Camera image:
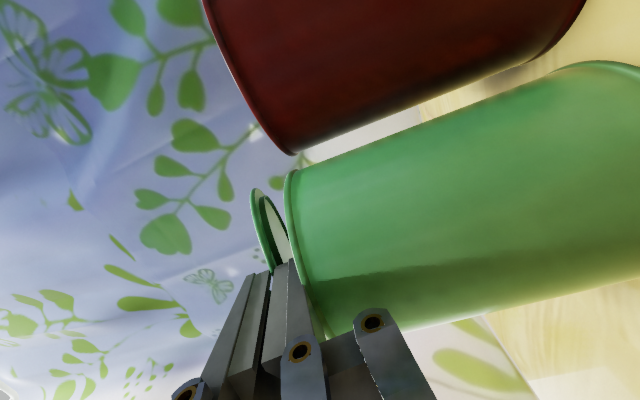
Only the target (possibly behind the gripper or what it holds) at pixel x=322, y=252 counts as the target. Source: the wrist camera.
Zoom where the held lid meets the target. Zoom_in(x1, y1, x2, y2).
zoom_in(90, 50, 440, 400)
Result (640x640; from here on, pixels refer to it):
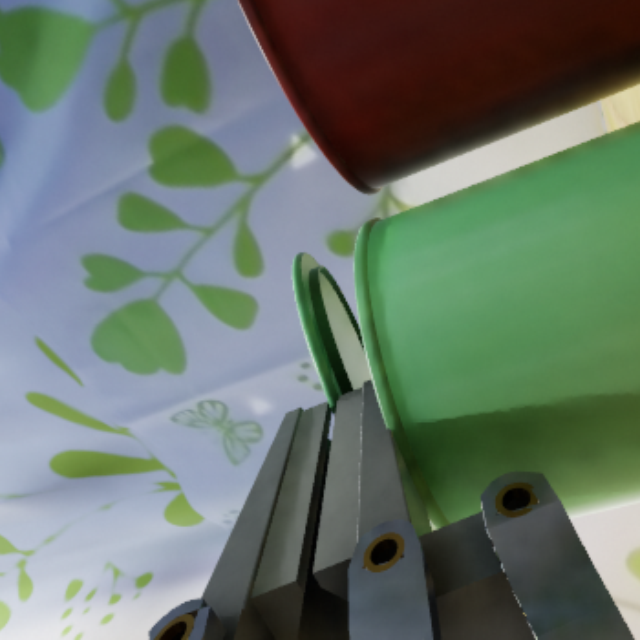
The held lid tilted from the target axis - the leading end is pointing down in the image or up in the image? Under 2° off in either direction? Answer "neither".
up
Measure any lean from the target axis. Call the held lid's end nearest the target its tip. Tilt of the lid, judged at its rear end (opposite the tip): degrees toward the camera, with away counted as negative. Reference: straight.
13°
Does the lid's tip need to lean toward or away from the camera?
It needs to lean toward the camera.
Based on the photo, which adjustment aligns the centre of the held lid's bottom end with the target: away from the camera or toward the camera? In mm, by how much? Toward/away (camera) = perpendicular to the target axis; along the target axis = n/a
Unclear from this view: somewhere between 16.0 mm toward and 5.0 mm toward. I'd look again from closer, or from another side.
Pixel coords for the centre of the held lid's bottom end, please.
(361, 361)
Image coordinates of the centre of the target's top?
(425, 369)
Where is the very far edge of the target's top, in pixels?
(451, 357)
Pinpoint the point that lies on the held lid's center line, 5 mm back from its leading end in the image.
(348, 366)
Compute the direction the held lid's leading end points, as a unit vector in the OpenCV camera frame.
[0.92, -0.38, 0.06]
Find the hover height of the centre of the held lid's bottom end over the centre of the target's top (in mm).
24.4 mm
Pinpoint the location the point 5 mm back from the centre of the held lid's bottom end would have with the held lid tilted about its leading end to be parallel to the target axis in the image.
(348, 365)
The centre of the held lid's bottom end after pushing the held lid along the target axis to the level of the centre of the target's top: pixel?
(424, 340)
